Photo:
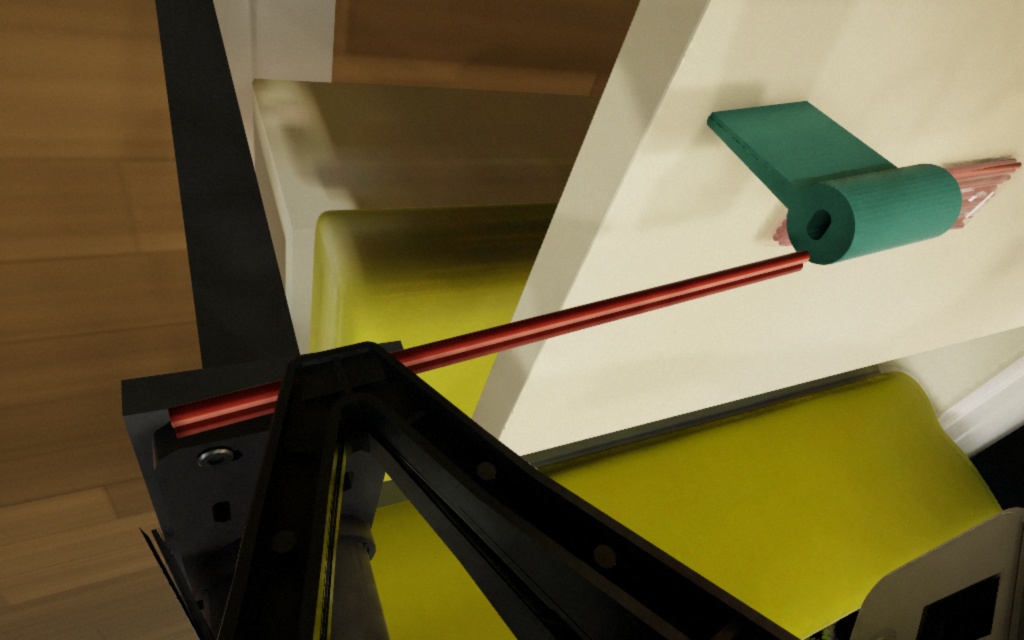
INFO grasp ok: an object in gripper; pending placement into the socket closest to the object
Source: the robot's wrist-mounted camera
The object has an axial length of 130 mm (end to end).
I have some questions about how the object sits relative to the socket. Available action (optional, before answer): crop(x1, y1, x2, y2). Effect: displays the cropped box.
crop(700, 120, 950, 370)
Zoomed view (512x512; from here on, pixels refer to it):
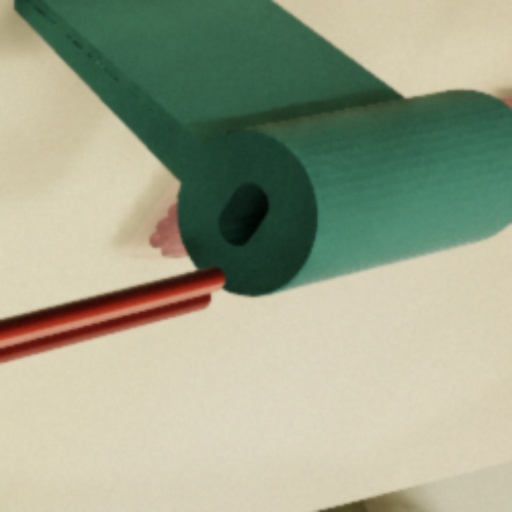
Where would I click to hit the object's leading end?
[206, 288]
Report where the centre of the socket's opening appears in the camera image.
[243, 214]
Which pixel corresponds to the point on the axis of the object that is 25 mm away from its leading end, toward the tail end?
[44, 330]
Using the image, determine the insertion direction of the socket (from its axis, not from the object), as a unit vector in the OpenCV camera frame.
[0.91, -0.22, 0.35]
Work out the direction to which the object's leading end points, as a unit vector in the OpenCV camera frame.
[0.88, -0.22, 0.42]
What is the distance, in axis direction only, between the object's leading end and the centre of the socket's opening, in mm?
10 mm
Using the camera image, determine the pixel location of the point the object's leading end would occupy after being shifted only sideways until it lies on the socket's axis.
[176, 229]
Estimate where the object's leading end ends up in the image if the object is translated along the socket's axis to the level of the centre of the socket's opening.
[273, 272]
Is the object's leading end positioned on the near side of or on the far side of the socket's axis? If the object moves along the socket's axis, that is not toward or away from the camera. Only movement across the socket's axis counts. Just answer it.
Near side
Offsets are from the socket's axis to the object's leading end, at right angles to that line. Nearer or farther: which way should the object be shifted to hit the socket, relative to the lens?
Farther
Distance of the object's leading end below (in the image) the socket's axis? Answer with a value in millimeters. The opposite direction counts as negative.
+7
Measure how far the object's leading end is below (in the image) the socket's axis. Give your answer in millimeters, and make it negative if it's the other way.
+7
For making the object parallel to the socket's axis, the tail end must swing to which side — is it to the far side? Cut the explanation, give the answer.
Yes
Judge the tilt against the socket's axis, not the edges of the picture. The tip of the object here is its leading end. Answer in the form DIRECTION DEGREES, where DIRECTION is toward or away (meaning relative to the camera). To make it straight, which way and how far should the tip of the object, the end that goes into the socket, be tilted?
toward 4
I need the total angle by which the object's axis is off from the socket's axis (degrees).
4°
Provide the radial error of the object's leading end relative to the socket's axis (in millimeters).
8 mm
